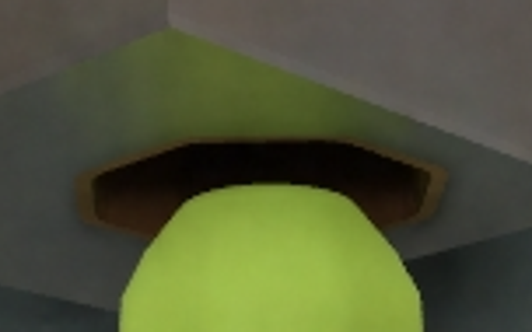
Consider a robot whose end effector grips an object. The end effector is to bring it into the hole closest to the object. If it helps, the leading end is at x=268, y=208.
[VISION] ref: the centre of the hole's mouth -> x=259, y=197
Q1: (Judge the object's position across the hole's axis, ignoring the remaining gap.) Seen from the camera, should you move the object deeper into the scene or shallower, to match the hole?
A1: Deeper
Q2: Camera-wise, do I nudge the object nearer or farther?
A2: farther
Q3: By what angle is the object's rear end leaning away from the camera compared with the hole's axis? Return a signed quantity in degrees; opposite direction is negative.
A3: 0
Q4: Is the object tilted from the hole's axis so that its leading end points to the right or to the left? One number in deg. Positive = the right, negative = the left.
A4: 1
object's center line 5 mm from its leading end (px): x=269, y=289
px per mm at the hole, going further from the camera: 4.8
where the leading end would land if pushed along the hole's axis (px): x=267, y=187
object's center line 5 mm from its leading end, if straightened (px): x=270, y=289
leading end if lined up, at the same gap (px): x=260, y=217
